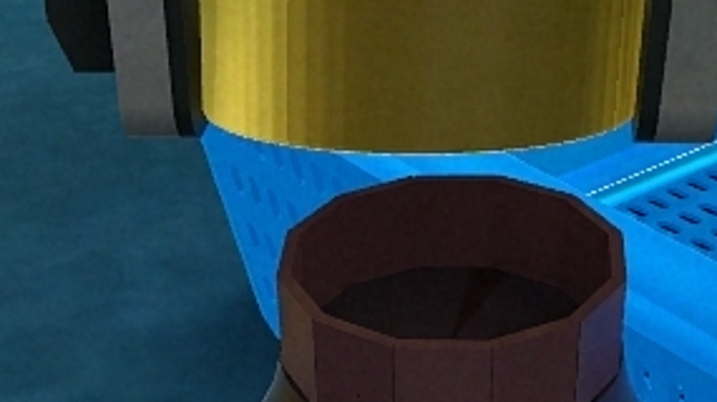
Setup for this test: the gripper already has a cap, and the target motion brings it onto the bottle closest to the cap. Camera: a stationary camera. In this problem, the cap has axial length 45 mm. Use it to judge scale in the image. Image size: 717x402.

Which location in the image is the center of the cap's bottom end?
(415, 107)
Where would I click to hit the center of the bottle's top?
(450, 254)
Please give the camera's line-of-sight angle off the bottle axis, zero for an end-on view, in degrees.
60°
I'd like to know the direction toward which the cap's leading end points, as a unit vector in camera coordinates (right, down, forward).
[0.03, 0.92, 0.40]
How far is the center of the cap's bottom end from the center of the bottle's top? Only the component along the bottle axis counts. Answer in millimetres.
14.8 mm
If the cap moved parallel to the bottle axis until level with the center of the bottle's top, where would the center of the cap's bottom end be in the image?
(416, 244)
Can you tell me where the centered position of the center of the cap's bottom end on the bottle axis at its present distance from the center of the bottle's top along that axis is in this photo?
(451, 115)
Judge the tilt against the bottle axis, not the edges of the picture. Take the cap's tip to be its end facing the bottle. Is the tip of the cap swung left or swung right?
It's swung left.
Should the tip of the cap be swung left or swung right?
It should be swung right.
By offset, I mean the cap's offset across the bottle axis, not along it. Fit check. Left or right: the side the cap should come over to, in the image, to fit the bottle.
Right
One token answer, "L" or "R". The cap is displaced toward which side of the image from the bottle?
L
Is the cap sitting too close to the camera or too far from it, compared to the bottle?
Too far
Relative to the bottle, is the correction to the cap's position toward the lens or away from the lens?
Toward the lens
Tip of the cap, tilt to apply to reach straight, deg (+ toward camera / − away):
-14°
